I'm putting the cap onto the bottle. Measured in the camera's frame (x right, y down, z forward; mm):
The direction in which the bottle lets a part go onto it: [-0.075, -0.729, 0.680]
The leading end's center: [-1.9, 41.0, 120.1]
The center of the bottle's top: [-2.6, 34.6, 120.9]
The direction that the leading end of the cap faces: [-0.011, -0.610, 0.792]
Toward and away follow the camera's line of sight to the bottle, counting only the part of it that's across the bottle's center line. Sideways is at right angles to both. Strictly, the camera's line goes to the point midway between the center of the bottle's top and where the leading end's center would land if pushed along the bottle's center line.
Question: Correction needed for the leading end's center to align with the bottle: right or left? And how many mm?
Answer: Left, 0.3 mm

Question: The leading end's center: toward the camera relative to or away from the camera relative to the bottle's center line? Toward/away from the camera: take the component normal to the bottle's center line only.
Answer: Away

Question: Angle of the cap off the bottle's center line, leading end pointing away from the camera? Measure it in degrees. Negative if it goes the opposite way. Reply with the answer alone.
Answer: 10

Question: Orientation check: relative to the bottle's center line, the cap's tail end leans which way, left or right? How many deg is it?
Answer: Left, 3°
